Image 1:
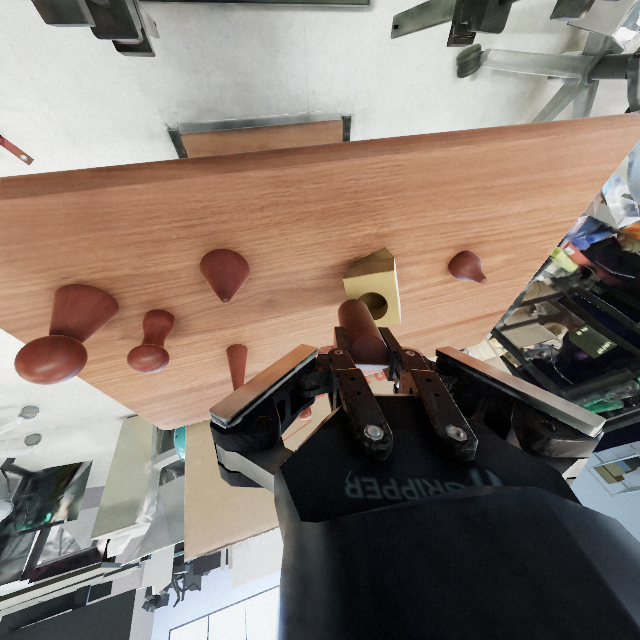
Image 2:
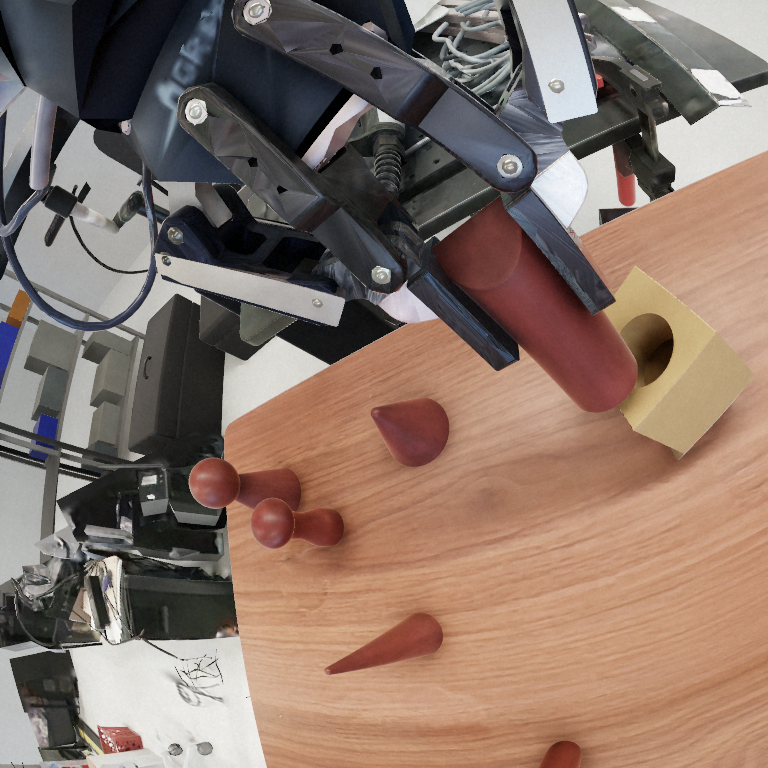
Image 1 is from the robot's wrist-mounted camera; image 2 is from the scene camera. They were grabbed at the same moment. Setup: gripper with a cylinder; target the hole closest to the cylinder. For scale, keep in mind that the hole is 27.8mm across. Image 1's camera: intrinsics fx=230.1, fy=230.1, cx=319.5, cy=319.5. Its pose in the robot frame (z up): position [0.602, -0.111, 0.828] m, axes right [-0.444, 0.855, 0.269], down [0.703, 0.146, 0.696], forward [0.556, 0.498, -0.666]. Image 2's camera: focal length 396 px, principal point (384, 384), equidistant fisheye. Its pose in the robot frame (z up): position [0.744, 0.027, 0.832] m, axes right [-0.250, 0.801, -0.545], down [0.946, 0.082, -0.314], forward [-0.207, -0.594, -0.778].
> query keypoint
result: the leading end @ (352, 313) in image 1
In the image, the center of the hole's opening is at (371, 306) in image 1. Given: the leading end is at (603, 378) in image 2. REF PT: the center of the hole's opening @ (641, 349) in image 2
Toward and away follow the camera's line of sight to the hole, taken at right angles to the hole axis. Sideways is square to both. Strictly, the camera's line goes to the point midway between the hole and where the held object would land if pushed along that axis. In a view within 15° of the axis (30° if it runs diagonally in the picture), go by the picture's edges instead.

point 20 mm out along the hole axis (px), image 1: (369, 317)
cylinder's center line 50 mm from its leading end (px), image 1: (362, 342)
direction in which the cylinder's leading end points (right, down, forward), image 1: [0.00, -0.43, 0.90]
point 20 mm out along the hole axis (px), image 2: (607, 327)
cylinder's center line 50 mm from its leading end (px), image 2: (525, 284)
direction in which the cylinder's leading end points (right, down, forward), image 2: [0.75, 0.51, 0.43]
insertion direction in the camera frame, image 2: [0.91, 0.30, 0.29]
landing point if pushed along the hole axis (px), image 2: (615, 384)
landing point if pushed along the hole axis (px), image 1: (353, 309)
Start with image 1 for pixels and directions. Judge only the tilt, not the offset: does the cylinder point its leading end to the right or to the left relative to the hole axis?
left
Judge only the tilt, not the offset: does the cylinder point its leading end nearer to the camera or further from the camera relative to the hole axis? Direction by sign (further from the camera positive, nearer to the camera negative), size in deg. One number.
7
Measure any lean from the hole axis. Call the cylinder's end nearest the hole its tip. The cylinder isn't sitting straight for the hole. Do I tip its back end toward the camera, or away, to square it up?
Away
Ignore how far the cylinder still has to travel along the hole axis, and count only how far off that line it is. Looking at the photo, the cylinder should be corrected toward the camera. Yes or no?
Yes
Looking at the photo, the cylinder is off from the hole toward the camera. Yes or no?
No
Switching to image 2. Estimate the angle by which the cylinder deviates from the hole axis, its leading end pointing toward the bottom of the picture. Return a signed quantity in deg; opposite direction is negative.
16
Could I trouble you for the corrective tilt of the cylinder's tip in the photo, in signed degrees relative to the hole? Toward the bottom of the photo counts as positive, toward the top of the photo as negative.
-16°
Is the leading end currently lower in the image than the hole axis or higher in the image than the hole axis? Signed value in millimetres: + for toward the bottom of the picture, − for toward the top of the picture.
15.7
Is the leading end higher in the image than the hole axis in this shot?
no
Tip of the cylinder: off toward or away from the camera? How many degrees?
Away, 4°
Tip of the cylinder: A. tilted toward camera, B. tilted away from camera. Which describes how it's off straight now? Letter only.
B
